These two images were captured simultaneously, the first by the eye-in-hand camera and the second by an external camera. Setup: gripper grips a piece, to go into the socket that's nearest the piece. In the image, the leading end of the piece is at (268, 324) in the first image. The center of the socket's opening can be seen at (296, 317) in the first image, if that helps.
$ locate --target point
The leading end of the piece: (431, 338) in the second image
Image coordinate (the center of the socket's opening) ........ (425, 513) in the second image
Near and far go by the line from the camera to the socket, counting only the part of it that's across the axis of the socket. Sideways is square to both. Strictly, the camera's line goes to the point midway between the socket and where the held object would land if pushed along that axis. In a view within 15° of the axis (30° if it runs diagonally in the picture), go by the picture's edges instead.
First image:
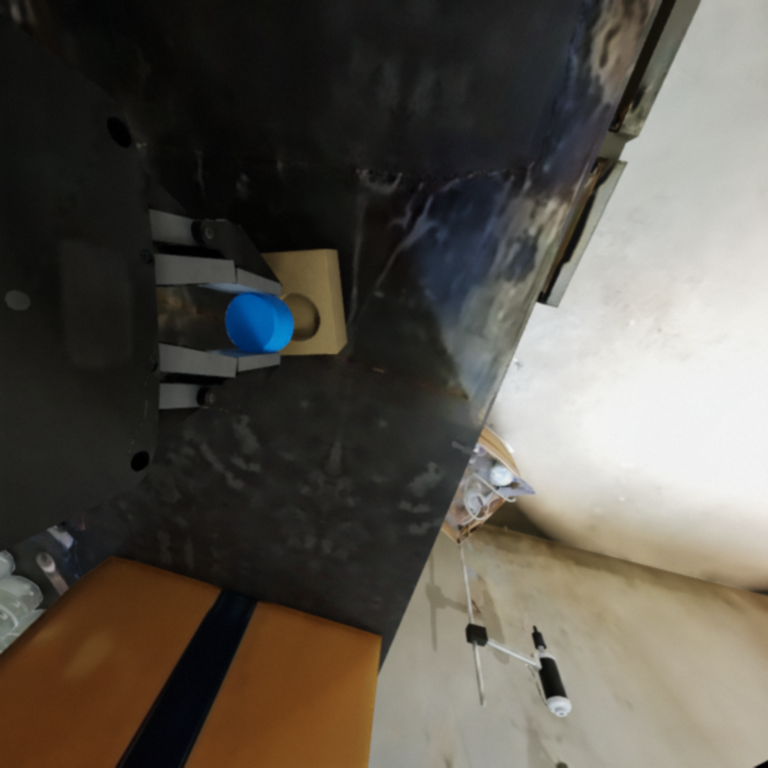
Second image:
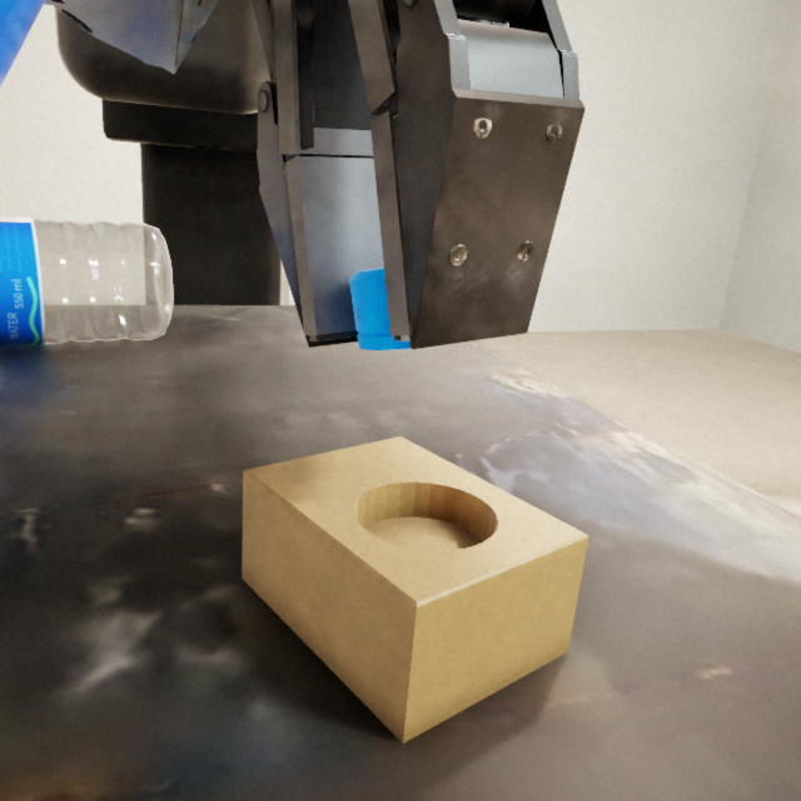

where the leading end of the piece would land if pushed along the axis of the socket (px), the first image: (295, 312)
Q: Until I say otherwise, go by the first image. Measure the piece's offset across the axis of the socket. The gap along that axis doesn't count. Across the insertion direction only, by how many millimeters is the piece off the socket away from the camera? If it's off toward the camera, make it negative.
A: -1.5 mm
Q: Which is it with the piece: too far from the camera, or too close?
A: Too close to the camera, 1.5 mm.
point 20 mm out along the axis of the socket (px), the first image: (283, 324)
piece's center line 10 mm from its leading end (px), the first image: (256, 323)
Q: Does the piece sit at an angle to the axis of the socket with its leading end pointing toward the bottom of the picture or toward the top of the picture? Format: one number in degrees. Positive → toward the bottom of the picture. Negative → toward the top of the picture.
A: 14.5
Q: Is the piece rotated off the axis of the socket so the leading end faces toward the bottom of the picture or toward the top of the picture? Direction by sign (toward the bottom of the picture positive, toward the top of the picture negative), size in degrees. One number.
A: 14.5
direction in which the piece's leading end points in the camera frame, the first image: [0.22, -0.16, 0.96]
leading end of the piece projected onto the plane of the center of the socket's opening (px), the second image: (415, 506)
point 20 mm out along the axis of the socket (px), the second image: (434, 427)
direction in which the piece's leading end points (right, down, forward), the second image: [0.15, 0.97, 0.20]
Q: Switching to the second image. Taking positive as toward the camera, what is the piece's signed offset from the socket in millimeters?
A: -2.9 mm
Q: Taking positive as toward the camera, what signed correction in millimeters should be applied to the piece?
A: +2.9 mm
